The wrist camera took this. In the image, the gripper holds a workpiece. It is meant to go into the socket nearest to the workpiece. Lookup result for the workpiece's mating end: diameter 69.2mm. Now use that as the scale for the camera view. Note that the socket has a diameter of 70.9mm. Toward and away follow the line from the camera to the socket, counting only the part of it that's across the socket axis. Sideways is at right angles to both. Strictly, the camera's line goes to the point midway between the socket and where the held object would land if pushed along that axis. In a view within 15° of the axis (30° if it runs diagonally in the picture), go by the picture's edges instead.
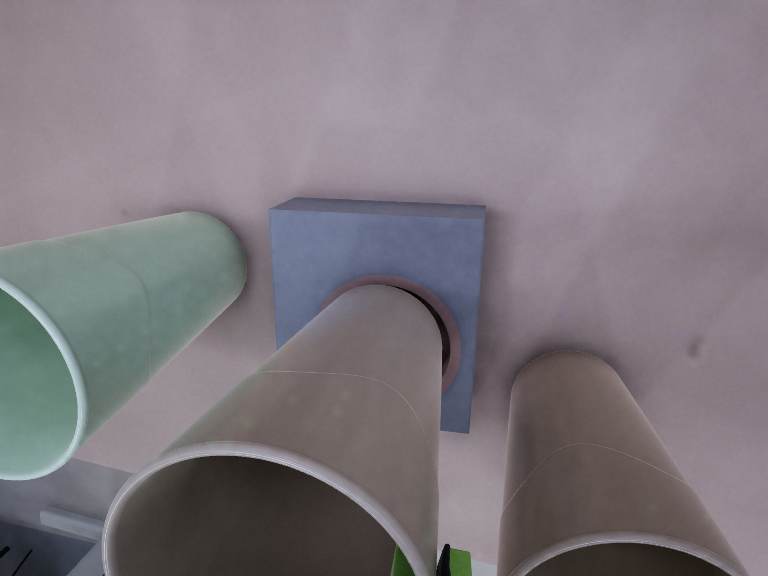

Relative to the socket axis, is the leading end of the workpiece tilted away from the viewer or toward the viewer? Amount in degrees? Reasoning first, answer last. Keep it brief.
If it were straight, the workpiece would be seen about 27° from end-on
It's seen about 27° from end-on
Its back end leans 27 - 27 = 0°
Answer: 0°
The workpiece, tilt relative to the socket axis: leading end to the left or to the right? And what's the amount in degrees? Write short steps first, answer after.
Leading end at (380, 342)
50 mm back along its center line: (358, 387)
If it were straight, that would be at (358, 388)
The difference has a component of 0.1 px to the right
At about 2.23 px/mm, that's 0.1 / 2.23 = 0.0 mm
Its back end leans asin(0.0 / 50) = 0° that way
Answer: 0°
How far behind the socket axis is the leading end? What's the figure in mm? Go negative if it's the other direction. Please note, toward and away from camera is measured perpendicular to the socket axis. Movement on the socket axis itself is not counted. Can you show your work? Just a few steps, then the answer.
Leading end at (380, 342), socket at (385, 346)
Gap along the axis ≈ 5.3 mm
Pushed straight in, it lands at (382, 338)
Its miss has a component of 5.7 px toward the viewer
Scale that way ≈ 1.64 px/mm
Offset = 5.7 / 1.64 = 3.5 mm
Answer: -3.5
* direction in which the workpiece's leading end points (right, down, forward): [0.19, -0.31, 0.93]
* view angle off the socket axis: 27°
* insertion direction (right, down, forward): [0.19, -0.32, 0.93]
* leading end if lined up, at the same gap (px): (383, 350)
